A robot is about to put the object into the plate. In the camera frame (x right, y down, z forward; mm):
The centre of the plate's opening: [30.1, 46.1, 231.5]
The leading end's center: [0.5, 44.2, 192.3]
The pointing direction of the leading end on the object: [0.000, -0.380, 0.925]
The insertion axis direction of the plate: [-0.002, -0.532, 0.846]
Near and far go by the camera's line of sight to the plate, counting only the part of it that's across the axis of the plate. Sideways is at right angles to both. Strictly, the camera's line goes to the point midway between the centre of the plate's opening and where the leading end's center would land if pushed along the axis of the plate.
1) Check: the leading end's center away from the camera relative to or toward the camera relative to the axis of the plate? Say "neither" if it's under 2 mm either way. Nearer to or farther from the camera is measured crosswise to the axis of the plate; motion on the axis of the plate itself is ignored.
Toward
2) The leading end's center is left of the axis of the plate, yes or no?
Yes
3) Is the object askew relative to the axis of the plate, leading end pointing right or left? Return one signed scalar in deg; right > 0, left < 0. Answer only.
-1
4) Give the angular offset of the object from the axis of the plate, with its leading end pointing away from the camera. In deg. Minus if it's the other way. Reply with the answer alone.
10
